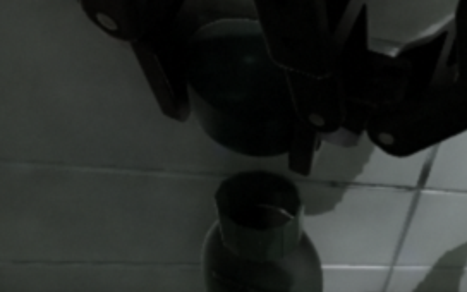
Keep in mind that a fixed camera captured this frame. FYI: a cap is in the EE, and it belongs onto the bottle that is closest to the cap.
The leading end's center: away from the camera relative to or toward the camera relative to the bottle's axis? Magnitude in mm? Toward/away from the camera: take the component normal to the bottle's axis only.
away, 11 mm

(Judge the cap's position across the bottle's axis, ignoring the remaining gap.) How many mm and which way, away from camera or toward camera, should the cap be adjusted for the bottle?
11 mm toward the camera.

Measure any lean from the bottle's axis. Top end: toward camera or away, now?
toward

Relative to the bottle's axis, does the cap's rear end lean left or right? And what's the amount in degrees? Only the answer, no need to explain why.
right, 1.8 degrees
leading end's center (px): [252, 113]
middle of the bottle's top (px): [260, 199]
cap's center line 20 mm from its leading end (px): [251, 72]
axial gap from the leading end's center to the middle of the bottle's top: 32 mm
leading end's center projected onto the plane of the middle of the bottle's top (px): [257, 179]
